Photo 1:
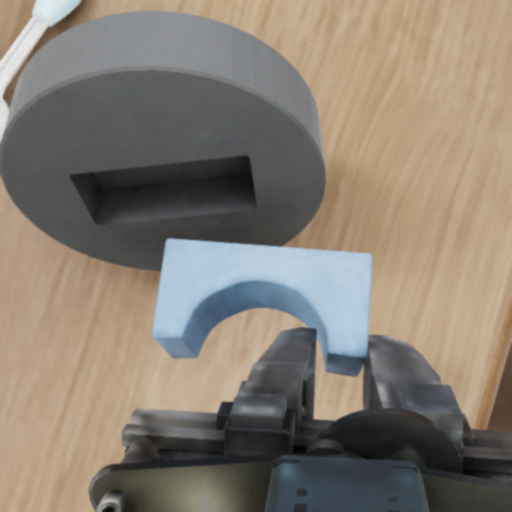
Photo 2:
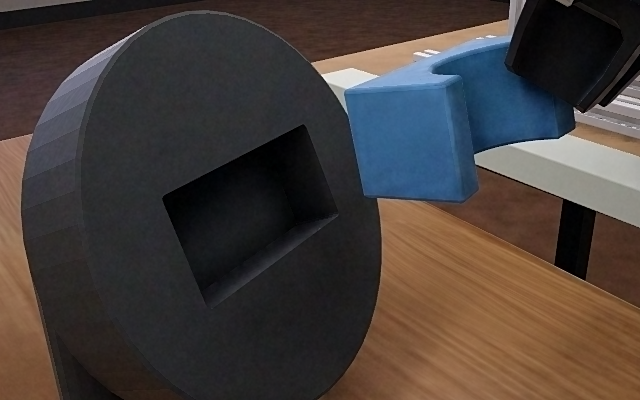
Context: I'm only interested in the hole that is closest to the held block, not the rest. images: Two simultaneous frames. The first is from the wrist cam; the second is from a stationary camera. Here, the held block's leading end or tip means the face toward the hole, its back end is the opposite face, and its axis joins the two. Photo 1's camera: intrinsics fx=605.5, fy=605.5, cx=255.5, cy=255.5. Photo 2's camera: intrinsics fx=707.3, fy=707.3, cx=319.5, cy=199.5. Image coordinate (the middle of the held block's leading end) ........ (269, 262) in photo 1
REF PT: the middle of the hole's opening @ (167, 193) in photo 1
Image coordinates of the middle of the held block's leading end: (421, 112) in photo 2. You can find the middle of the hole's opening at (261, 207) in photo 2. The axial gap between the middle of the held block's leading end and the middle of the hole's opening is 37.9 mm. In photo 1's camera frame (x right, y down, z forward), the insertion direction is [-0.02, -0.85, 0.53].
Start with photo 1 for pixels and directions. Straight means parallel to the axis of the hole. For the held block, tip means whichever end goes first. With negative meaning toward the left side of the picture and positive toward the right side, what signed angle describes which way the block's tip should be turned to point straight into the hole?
-8°
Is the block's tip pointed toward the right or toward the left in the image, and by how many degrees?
Toward the right, 8°
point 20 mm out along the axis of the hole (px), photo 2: (314, 193)
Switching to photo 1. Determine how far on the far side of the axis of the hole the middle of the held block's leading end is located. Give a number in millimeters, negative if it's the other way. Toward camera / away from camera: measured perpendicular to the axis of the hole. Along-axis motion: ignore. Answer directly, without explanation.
-14.3
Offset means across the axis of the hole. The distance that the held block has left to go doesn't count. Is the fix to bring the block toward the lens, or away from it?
Away from the lens, 14.3 mm.
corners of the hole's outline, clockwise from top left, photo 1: (65, 175), (248, 155), (260, 209), (97, 225)
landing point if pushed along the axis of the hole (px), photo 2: (322, 144)
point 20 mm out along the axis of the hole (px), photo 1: (164, 238)
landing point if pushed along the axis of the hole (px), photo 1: (265, 170)
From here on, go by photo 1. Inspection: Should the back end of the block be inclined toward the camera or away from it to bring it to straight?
The back end should be inclined 12° toward the camera.
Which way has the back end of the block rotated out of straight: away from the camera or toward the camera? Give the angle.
Away from the camera, 12°
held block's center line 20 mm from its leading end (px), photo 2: (481, 108)
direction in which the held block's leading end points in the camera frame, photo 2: [-0.70, -0.03, 0.72]
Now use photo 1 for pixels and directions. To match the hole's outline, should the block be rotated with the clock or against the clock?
against
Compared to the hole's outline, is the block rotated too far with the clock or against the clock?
with
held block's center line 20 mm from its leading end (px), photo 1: (261, 323)
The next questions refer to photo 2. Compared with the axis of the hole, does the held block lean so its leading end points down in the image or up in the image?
up
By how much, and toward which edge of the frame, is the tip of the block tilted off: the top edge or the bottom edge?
11° toward the top edge
